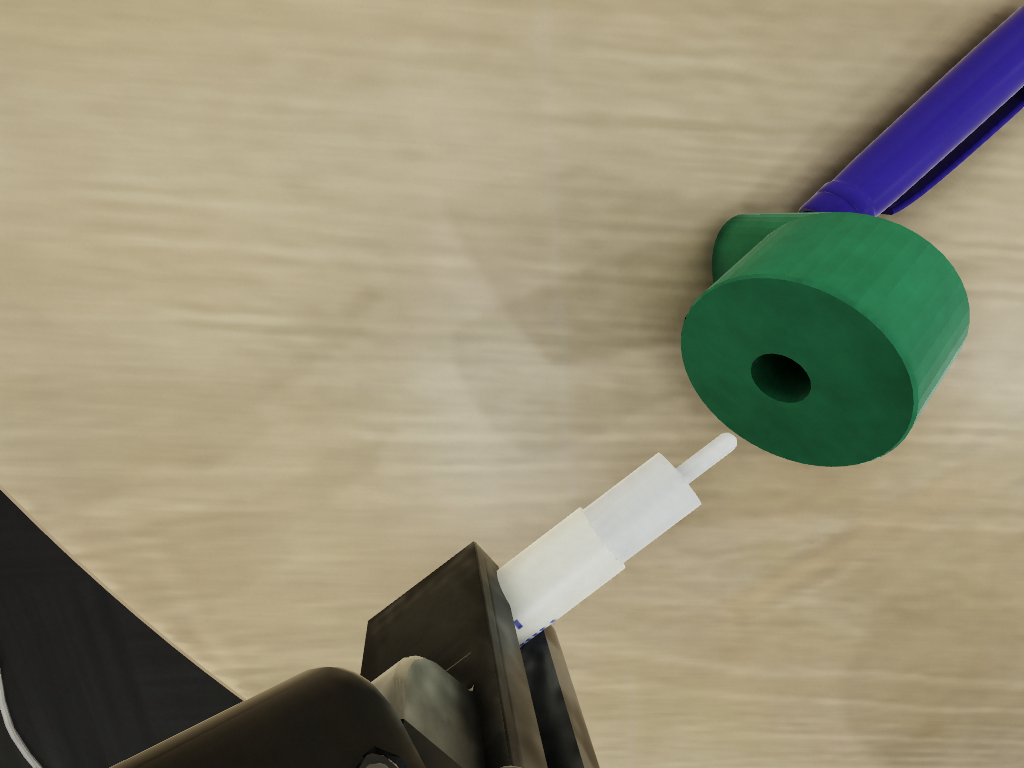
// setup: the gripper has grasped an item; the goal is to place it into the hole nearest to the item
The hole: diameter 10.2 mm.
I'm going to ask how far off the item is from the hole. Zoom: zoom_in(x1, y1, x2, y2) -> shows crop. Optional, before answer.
zoom_in(520, 220, 920, 620)
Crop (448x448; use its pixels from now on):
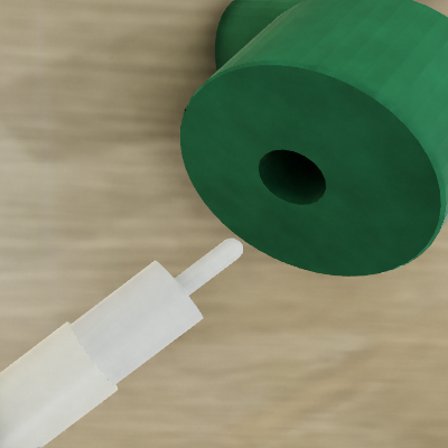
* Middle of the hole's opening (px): (290, 177)
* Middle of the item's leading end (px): (240, 242)
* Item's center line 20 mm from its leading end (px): (121, 332)
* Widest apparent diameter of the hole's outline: 71 px
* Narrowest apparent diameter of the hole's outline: 48 px
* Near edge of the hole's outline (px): (307, 157)
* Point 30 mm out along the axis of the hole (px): (180, 305)
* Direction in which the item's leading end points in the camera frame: [0.79, -0.61, -0.04]
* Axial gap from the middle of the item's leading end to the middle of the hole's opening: 18.9 mm
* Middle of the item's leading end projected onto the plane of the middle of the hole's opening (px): (307, 164)
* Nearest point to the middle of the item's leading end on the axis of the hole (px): (225, 253)
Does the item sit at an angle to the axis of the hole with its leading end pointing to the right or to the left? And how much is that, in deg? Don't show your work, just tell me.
11 deg right
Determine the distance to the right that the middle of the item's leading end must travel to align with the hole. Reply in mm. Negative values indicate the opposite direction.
-0.5
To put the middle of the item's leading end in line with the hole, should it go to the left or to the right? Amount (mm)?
0.5 mm left
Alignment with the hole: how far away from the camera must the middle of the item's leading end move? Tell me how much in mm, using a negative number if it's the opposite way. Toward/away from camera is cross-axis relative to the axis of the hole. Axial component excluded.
4.1
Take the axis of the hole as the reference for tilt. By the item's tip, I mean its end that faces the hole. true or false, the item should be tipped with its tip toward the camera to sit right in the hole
false
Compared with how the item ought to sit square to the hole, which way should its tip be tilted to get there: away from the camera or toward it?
Away from the camera
